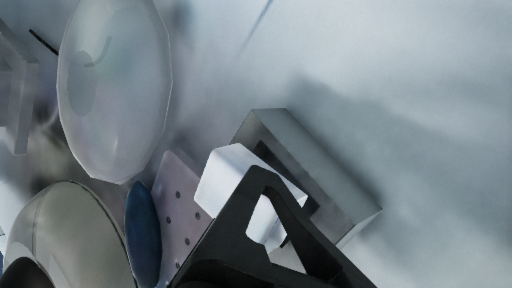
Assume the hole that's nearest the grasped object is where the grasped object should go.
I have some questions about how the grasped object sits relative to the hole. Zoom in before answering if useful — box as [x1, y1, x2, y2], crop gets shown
[180, 68, 400, 288]
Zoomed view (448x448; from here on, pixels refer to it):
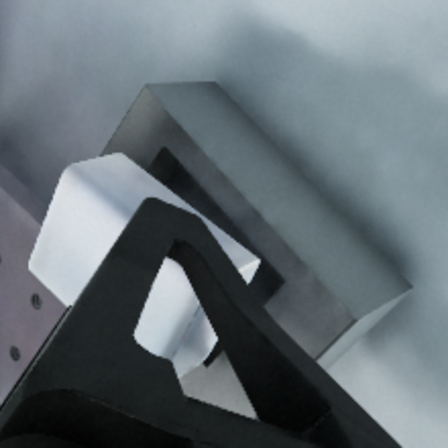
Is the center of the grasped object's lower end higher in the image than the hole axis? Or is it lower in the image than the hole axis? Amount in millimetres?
higher, 2.2 mm
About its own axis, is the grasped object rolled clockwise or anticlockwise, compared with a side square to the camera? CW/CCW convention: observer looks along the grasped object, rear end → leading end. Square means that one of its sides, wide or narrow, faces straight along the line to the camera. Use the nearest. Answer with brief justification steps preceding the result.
Across its leading end, its midline runs from [102, 200] to [234, 310]
Square to the camera, that would run from [127, 170] to [203, 336]
So it's rolled about 32° anticlockwise
Final answer: anticlockwise
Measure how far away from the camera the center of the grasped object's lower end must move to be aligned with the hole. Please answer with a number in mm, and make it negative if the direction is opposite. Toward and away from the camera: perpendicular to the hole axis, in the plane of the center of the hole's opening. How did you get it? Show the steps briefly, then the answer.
Leading end at [165, 252], hole at [185, 255]
Gap along the axis ≈ 4.3 mm
Pushed straight in, it lands at [175, 249]
Its miss has a component of 8.2 px further from the camera
Scale that way ≈ 3.01 px/mm
Offset = 8.2 / 3.01 = 2.7 mm
Final answer: -2.7
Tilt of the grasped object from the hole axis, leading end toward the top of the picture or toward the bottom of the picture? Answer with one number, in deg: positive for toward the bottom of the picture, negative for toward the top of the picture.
-5
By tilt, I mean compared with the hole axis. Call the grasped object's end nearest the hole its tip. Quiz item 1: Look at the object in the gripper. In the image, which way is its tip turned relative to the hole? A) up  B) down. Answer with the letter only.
A
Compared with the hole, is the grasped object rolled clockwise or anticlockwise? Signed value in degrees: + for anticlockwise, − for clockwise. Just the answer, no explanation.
10
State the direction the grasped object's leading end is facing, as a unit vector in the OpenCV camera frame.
[0.60, -0.17, 0.78]
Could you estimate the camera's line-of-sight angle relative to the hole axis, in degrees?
39 deg
